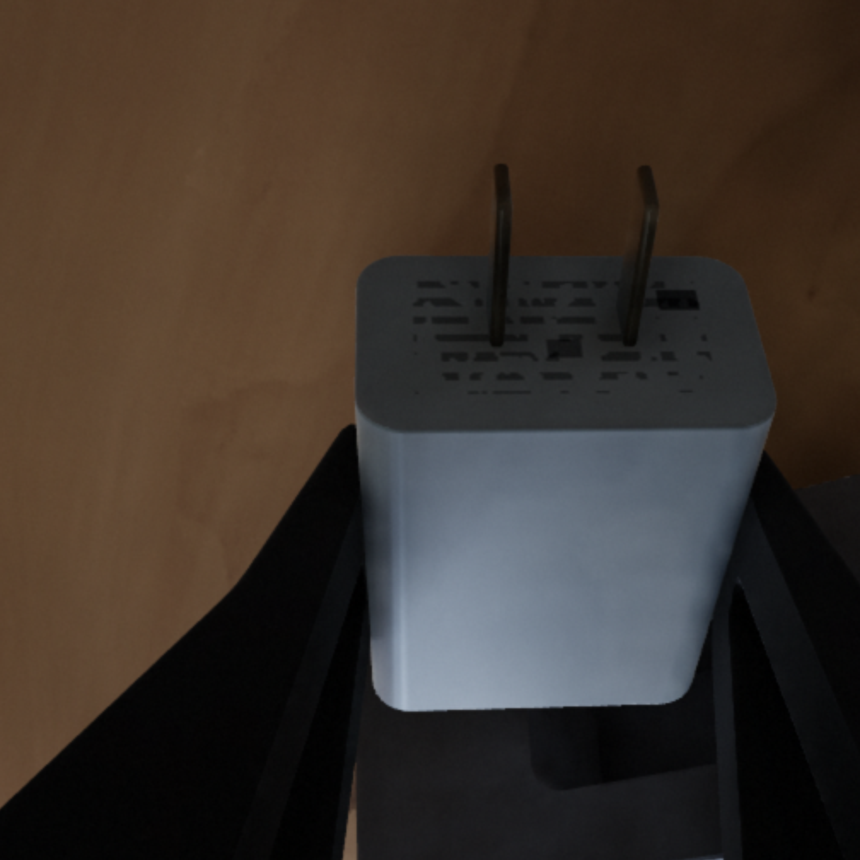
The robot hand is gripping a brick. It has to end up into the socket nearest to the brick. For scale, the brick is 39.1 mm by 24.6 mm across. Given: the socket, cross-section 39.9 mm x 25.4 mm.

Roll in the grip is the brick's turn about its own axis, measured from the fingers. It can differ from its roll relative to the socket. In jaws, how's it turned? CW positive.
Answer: -5.2°
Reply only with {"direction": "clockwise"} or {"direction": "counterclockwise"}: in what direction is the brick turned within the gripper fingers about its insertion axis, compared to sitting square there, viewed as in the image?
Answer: {"direction": "counterclockwise"}
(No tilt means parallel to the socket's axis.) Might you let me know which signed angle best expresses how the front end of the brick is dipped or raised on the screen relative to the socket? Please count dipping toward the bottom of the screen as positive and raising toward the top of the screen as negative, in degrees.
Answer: +14.6°
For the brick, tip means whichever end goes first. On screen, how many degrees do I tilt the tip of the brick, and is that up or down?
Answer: 14.6°, up
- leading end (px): (529, 627)
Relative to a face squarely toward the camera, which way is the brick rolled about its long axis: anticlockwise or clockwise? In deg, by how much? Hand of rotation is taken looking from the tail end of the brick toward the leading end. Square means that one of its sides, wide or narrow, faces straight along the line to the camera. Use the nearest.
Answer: anticlockwise, 9.4 degrees
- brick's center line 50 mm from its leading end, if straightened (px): (325, 445)
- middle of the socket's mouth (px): (658, 684)
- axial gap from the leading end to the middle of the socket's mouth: 25.8 mm
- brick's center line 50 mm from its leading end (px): (563, 317)
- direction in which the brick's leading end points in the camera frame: [-0.06, 0.60, 0.80]
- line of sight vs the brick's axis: 35.9 degrees
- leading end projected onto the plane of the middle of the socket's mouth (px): (596, 687)
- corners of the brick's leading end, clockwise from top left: (372, 554), (668, 549), (696, 706), (372, 715)
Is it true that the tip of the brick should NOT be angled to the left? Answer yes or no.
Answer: yes
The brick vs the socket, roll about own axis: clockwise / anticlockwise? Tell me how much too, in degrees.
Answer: anticlockwise, 2.3 degrees
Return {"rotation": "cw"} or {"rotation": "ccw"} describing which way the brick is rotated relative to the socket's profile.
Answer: {"rotation": "ccw"}
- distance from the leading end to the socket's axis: 9.2 mm
